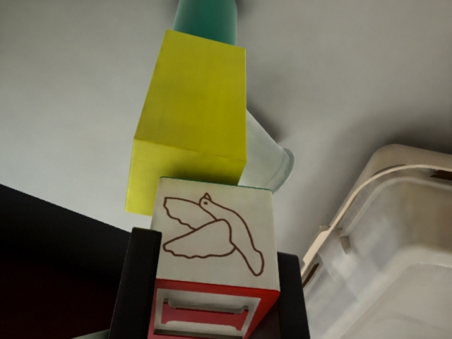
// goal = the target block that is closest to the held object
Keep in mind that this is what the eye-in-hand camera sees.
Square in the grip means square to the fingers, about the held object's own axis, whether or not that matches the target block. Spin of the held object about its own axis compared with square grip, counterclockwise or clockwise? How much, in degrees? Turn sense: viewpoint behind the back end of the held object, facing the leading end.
counterclockwise, 7°

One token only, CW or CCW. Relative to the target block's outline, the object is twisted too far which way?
CCW

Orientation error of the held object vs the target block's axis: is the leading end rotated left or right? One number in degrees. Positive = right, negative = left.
0

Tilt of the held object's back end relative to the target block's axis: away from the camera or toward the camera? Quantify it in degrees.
0°

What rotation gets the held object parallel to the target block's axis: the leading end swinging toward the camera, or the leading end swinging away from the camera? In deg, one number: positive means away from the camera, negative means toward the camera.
0

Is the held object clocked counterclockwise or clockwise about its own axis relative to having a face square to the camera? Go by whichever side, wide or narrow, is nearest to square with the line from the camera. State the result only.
clockwise

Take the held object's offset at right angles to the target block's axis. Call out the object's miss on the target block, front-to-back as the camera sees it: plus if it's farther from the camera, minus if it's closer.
+8.4 mm

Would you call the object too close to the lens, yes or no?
No
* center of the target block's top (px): [181, 188]
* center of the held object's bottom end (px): [209, 218]
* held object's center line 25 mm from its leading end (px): [204, 298]
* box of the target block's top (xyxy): [123, 138, 248, 230]
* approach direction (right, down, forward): [0.02, -0.69, 0.72]
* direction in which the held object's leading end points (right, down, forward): [0.02, -0.70, 0.72]
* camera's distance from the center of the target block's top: 11.6 cm
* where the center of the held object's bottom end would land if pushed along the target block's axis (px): [209, 211]
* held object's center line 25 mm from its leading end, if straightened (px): [204, 298]
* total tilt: 0°
